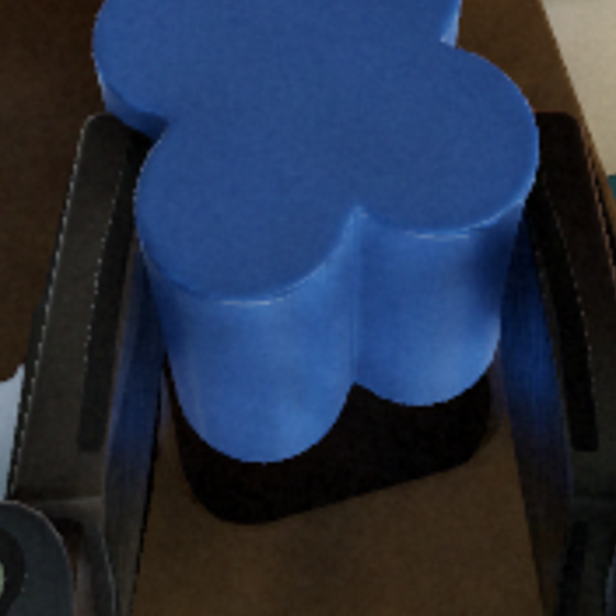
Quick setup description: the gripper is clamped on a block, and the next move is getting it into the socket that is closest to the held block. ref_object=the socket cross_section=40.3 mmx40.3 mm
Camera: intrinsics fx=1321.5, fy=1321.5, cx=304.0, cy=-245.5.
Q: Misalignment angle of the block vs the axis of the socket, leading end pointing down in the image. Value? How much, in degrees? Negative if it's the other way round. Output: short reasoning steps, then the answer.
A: Leading end at [313, 268]
30 mm back along its center line: [309, 133]
If it were straight, that would be at [310, 203]
The difference has a component of 72.5 px up in the image
At about 10.97 px/mm, that's 72.5 / 10.97 = 6.6 mm
Its rear end leans asin(6.6 / 30) = 13° that way, so its leading end points down in the image
=> 13
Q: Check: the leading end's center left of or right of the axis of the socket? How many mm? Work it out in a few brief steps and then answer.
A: Leading end at [313, 268], socket at [314, 301]
Gap along the axis ≈ 9.2 mm
Pushed straight in, it lands at [314, 284]
Its miss has a component of 0.7 px right
Scale that way ≈ 8.64 px/mm
Offset = 0.7 / 8.64 = 0.1 mm
=> Right, 0.1 mm
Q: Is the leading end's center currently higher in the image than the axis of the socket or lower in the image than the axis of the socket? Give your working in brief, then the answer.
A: Leading end at [313, 268], socket at [314, 301]
Gap along the axis ≈ 9.2 mm
Pushed straight in, it lands at [314, 284]
Its miss has a component of 17.7 px up in the image
Scale that way ≈ 9.2 px/mm
Offset = 17.7 / 9.2 = 1.9 mm
=> Higher
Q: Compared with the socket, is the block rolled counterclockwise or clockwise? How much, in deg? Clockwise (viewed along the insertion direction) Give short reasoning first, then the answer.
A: Across its leading end, its midline runs from [158, 320] to [461, 219]
Matched to the socket, that would run from [156, 308] to [465, 230]
So it's rolled about 4° counterclockwise
=> Counterclockwise, 4 degrees
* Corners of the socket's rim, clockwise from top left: [112, 174], [429, 92], [538, 443], [177, 549]
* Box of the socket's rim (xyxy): [112, 92, 538, 549]
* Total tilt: 13 degrees
